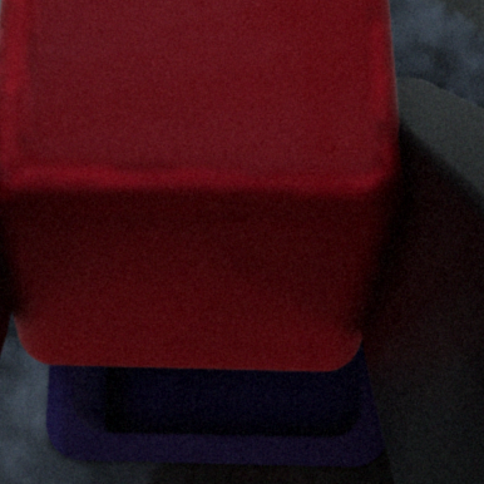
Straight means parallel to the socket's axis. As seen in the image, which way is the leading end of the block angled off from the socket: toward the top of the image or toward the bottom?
bottom
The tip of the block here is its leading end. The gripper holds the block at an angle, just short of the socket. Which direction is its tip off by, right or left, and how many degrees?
Left, 7.7 degrees
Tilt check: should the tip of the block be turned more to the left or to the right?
right
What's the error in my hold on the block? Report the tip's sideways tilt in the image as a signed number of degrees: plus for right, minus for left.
-7.7°
